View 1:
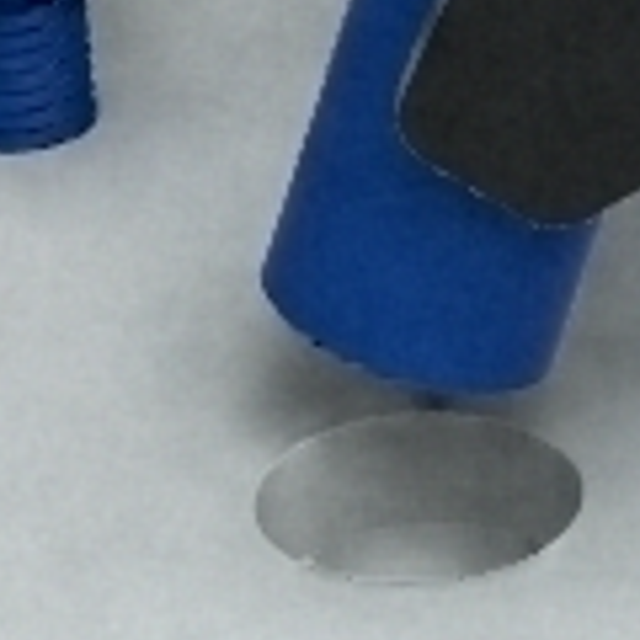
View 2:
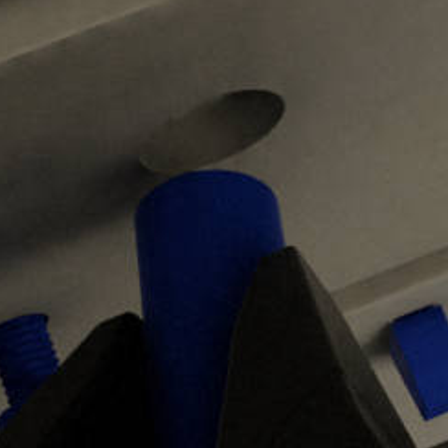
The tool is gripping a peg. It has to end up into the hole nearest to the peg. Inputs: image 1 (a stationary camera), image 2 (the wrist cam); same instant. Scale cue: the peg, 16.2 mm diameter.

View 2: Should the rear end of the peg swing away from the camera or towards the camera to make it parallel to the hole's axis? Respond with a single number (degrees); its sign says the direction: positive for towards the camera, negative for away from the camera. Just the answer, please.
-17
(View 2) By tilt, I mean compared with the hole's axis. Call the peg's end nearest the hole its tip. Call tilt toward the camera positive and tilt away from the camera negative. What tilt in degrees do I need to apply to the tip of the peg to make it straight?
+17°
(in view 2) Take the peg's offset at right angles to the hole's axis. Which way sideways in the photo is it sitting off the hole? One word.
left
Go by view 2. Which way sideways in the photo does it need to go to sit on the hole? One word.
right
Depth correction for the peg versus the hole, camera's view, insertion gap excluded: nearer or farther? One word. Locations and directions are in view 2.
nearer
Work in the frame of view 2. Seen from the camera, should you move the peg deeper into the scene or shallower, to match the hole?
Shallower
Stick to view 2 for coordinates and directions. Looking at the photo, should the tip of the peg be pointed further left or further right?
It should be pointed further left.
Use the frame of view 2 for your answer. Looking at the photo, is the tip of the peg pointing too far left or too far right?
It's pointing too far right.
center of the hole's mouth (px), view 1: (418, 495)
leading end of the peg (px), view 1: (405, 324)
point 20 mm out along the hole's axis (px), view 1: (397, 164)
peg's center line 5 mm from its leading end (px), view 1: (432, 242)
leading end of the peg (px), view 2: (206, 212)
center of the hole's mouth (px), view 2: (213, 133)
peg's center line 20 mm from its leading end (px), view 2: (226, 365)
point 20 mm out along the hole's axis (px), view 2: (278, 290)
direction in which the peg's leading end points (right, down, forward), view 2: [-0.12, -0.78, 0.62]
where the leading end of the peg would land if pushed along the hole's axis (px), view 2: (182, 152)
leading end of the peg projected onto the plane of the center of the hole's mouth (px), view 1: (412, 452)
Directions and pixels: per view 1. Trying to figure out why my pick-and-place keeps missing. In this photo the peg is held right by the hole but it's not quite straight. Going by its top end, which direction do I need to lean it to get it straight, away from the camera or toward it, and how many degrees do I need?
Toward the camera, 5°
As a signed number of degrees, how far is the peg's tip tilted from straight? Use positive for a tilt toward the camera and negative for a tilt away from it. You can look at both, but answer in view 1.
+5°
